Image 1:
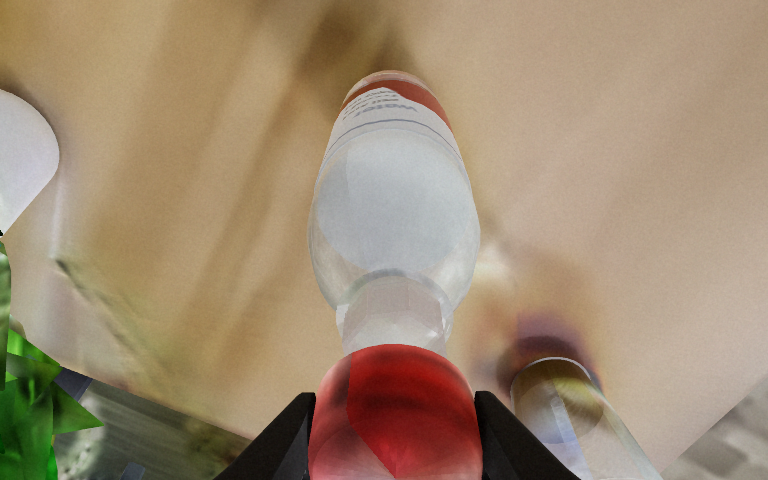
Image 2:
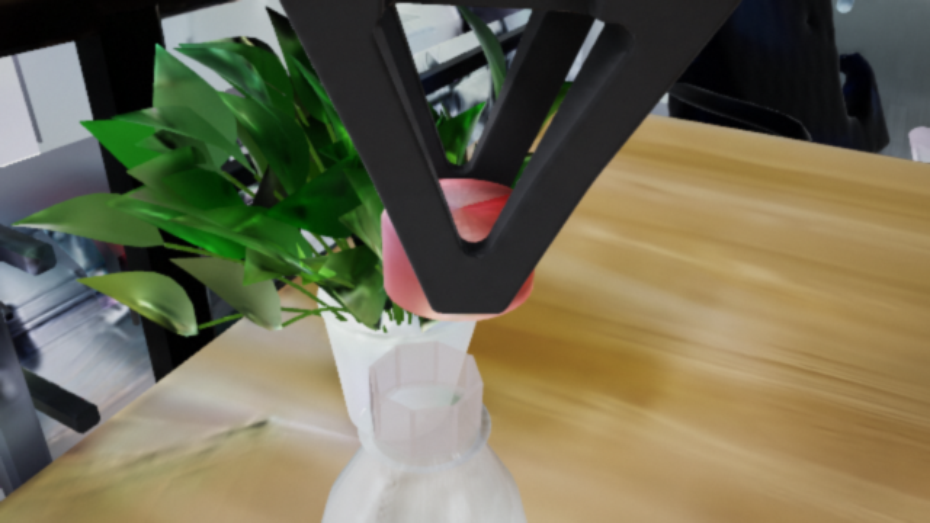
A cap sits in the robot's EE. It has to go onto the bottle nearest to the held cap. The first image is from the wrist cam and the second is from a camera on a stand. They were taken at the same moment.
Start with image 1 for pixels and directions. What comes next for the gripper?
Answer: Shift the cap 7.1 mm farther from the camera. Then guide it straight on.
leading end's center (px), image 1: (395, 408)
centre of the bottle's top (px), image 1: (394, 354)
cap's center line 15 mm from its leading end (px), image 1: (396, 468)
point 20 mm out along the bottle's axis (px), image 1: (396, 412)
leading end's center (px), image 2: (458, 279)
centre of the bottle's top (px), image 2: (425, 374)
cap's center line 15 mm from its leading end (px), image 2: (460, 217)
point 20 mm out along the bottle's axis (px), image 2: (425, 303)
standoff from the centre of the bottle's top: 26.0 mm
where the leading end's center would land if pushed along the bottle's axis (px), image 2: (455, 373)
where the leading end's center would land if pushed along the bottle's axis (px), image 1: (393, 331)
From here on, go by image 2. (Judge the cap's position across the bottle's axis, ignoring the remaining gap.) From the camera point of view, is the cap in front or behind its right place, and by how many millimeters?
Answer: Behind, 0.7 mm
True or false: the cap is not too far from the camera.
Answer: False
